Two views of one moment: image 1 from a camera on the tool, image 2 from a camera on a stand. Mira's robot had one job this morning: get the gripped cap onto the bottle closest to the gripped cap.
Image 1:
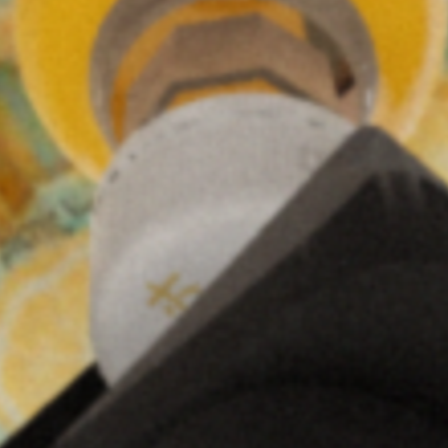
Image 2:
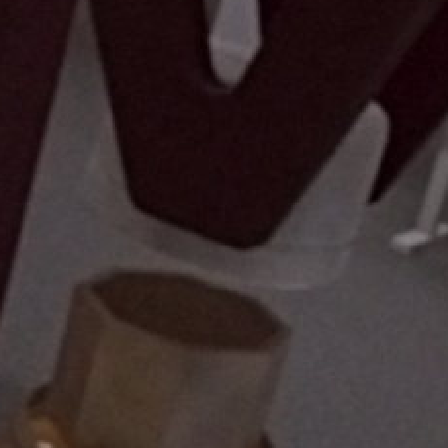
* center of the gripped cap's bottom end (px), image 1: (245, 224)
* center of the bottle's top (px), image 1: (238, 173)
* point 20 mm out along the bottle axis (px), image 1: (243, 272)
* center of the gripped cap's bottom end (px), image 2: (216, 227)
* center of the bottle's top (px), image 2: (188, 308)
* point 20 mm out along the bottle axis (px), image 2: (233, 148)
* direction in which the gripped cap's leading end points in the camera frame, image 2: [-0.35, 0.91, 0.23]
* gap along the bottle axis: 10.5 mm
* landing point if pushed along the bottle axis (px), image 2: (193, 310)
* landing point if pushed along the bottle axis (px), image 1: (243, 175)
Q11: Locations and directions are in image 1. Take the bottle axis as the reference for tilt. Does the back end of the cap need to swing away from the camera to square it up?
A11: No
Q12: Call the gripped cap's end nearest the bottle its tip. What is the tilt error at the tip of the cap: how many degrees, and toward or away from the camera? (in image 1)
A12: 3° toward the camera
